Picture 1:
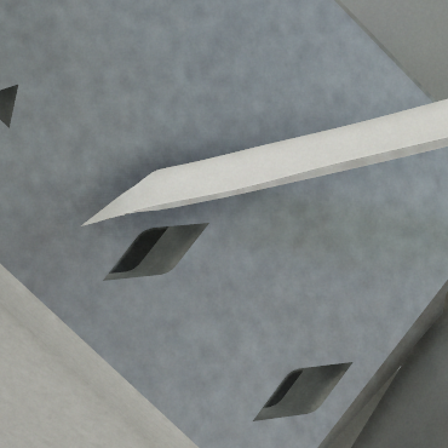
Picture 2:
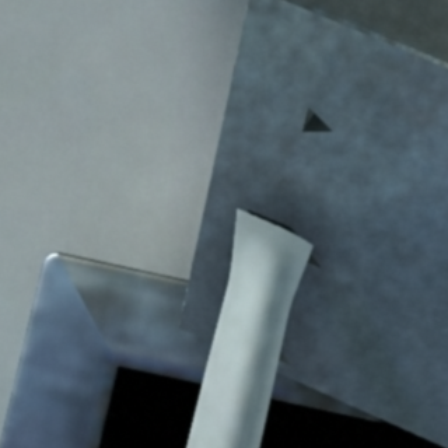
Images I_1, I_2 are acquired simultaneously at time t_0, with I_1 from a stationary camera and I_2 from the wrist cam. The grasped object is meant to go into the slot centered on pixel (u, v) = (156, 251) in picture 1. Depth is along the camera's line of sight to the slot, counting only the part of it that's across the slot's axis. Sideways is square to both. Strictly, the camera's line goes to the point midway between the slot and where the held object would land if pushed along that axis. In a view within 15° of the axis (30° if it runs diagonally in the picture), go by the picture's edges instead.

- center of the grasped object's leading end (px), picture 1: (120, 197)
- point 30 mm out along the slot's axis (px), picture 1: (265, 258)
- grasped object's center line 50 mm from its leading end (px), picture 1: (397, 133)
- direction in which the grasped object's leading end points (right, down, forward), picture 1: [-0.66, 0.16, 0.73]
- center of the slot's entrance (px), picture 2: (283, 238)
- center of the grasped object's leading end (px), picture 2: (276, 226)
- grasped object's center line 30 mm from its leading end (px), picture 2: (237, 393)
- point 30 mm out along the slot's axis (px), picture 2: (202, 375)
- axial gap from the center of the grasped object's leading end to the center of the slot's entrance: 7 mm
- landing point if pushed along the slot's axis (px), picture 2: (294, 196)
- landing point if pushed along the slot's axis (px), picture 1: (98, 196)

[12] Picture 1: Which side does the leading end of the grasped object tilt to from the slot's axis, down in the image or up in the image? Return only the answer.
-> down

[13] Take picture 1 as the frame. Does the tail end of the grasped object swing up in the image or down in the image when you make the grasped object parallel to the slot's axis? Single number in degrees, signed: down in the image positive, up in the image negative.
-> 8

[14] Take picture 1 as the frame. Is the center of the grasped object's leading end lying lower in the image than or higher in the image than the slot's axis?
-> higher

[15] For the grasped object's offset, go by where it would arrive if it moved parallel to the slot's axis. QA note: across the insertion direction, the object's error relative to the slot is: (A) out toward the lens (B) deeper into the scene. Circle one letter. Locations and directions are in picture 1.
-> A

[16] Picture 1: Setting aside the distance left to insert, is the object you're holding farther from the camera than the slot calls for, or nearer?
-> Nearer

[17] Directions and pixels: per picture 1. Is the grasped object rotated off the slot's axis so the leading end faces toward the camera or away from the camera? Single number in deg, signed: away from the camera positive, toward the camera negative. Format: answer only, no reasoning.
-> -11

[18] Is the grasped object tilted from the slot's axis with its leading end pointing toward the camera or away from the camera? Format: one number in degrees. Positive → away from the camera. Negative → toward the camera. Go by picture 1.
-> -11
